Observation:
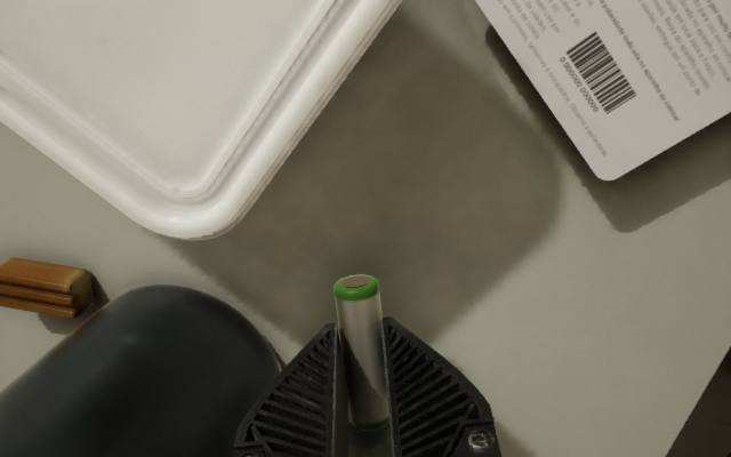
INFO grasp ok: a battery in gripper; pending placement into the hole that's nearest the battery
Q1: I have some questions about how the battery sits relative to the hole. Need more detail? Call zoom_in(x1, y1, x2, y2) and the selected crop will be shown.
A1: zoom_in(260, 247, 470, 457)
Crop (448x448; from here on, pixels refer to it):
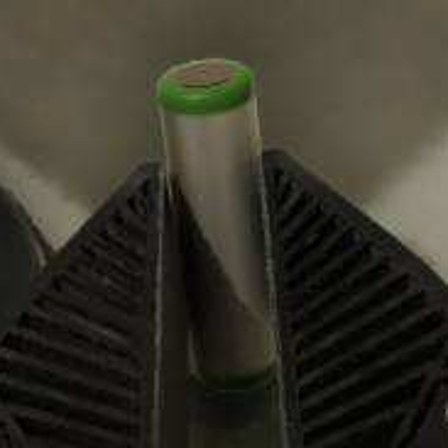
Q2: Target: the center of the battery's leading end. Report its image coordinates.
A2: (238, 372)
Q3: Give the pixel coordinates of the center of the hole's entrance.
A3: (227, 394)
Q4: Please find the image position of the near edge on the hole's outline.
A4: (230, 430)
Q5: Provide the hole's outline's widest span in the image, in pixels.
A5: 97 px
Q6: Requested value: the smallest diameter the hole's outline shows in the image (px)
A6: 69 px
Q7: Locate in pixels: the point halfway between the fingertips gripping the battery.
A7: (221, 229)
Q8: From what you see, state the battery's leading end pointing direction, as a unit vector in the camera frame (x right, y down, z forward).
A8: [0.10, 0.95, 0.28]
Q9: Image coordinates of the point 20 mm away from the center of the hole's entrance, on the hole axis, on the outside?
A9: (216, 289)
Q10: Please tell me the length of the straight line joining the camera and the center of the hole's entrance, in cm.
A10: 19.9 cm
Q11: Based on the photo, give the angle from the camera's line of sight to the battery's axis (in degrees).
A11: 55°
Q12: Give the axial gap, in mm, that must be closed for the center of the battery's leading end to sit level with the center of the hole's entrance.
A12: 0.8 mm
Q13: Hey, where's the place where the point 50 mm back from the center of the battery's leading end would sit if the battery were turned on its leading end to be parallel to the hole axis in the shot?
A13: (212, 93)
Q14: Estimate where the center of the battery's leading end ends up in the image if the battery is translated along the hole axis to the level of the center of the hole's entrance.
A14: (239, 376)
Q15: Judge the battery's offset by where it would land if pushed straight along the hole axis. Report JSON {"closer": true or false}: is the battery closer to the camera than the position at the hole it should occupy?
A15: {"closer": false}
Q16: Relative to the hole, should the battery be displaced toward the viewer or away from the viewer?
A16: Toward the viewer
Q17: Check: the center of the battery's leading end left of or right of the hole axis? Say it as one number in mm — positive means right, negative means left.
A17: +2.1
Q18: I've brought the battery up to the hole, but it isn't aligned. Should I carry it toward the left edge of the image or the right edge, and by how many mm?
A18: The left edge, 2.1 mm
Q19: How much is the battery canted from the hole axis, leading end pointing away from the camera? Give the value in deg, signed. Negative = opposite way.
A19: -7
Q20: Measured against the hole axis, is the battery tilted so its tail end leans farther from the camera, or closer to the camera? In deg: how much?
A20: farther, 7°
